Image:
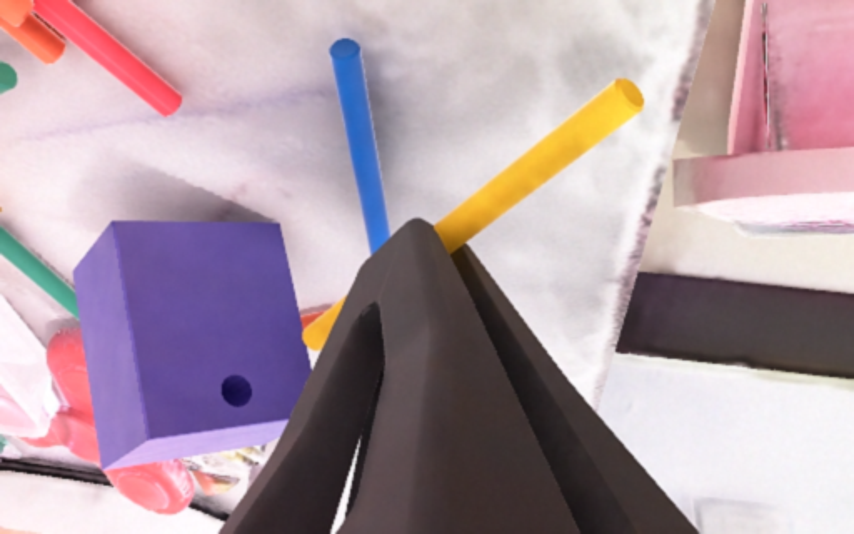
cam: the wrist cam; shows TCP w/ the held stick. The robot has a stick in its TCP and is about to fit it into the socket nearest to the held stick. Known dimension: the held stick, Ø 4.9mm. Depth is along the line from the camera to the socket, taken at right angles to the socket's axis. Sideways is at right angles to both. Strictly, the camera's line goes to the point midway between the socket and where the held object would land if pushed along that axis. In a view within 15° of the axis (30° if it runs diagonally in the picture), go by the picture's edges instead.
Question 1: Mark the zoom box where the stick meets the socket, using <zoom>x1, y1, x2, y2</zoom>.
<zoom>180, 260, 370, 450</zoom>
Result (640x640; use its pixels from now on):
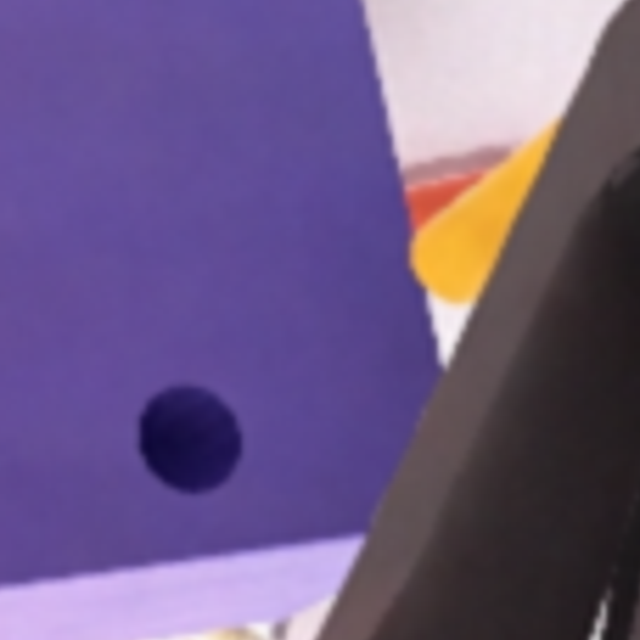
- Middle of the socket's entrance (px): (190, 438)
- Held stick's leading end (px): (448, 265)
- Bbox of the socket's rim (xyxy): [138, 384, 241, 493]
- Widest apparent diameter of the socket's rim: 112 px
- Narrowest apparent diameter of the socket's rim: 99 px
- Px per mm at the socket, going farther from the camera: 16.5
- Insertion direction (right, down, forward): [-0.58, 0.37, 0.73]
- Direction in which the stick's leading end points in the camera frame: [-0.59, 0.44, 0.68]
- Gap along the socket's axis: 18.6 mm
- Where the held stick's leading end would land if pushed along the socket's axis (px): (288, 368)

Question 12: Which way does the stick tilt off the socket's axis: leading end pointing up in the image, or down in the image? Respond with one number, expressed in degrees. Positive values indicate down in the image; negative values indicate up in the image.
3

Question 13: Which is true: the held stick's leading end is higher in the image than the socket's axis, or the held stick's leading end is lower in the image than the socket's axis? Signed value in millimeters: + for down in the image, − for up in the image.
-0.3

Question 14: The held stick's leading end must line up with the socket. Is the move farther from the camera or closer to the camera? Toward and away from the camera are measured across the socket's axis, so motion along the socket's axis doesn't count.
Closer
